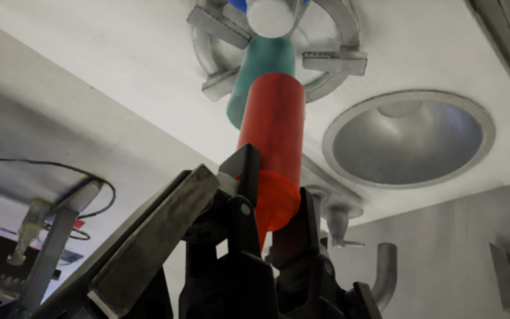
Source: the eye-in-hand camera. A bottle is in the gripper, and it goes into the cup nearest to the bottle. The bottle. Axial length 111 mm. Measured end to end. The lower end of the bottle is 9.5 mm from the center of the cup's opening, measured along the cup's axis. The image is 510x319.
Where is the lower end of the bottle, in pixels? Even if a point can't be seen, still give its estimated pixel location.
[277, 96]

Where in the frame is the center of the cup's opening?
[261, 116]

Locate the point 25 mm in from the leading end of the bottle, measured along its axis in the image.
[273, 121]

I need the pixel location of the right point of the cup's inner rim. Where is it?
[294, 120]

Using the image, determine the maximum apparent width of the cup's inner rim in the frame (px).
67

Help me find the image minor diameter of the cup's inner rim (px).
44

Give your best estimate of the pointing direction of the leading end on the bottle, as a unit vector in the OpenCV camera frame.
[0.12, -0.68, 0.72]

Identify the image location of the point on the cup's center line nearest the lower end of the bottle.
[259, 126]

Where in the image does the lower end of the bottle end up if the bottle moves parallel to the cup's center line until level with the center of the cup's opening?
[278, 85]

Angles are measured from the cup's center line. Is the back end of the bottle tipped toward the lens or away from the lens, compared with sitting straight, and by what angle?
Toward the lens, 12°

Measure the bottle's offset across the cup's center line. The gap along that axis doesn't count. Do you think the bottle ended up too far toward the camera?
Yes

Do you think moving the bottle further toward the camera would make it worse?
Yes

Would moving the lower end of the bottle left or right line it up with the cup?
Left

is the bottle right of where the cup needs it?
yes
